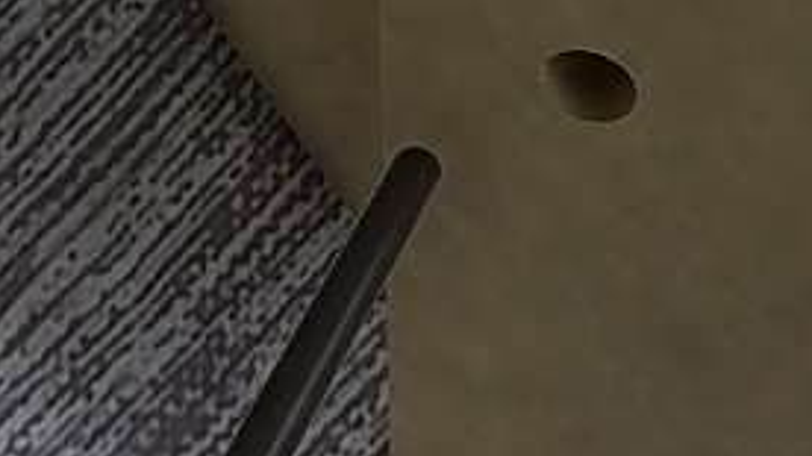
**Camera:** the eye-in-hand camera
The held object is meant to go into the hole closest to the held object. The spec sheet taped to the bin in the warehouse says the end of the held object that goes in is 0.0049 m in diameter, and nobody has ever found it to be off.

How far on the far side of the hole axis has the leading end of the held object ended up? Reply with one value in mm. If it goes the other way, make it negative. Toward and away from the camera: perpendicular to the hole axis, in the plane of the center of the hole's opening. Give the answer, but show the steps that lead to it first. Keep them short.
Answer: Leading end at (421, 158), hole at (587, 87)
Gap along the axis ≈ 4.5 mm
Pushed straight in, it lands at (450, 107)
Its miss has a component of 77.9 px farther from the camera
Scale that way ≈ 9.52 px/mm
Offset = 77.9 / 9.52 = 8.2 mm
Answer: 8.2
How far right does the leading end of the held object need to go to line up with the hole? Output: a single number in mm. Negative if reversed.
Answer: 7.6
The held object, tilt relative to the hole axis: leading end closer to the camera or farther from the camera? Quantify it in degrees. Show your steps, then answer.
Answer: Leading end at (421, 158)
20 mm back along its center line: (292, 394)
If it were straight, that would be at (290, 392)
The difference has a component of 0.7 px farther from the camera
At about 6.15 px/mm, that's 0.7 / 6.15 = 0.1 mm
Its back end leans asin(0.1 / 20) = 0° that way
Answer: 0 deg
